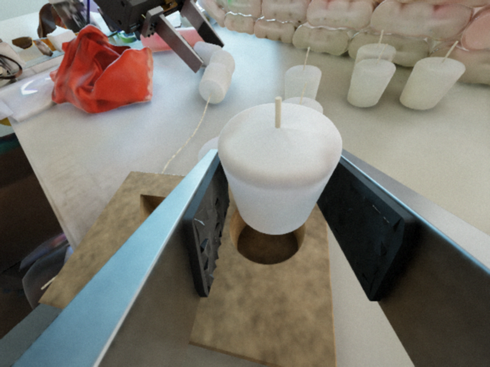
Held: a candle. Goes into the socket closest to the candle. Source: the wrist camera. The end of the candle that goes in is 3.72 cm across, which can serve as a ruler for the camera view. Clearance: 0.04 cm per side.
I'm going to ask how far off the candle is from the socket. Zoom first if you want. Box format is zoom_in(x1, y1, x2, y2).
zoom_in(150, 30, 400, 280)
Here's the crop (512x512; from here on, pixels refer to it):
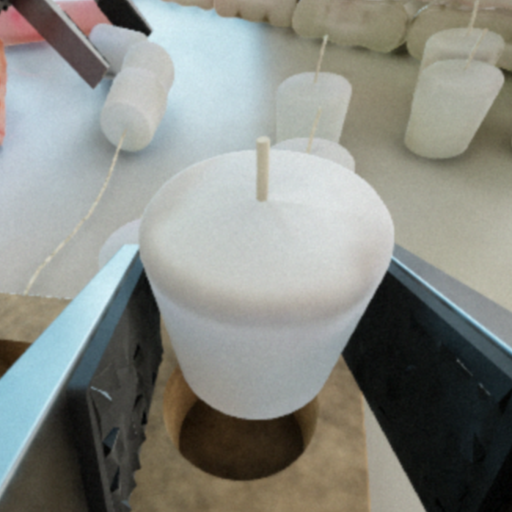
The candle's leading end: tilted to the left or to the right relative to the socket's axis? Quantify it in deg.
1.2° left
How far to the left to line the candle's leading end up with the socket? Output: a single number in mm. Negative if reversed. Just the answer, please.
+3.4
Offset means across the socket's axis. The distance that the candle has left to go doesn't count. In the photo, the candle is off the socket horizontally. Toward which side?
The right side
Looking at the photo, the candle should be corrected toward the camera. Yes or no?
Yes
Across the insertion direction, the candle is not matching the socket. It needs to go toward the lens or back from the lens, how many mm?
Toward the lens, 5.8 mm.
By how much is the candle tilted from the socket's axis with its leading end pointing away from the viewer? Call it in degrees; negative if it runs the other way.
-0.9
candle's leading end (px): (252, 352)
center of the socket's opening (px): (238, 399)
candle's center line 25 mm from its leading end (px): (257, 278)
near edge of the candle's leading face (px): (254, 422)
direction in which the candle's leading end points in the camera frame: [0.08, 0.61, 0.79]
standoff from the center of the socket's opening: 13.0 mm
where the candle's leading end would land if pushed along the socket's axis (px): (252, 379)
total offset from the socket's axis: 6.7 mm
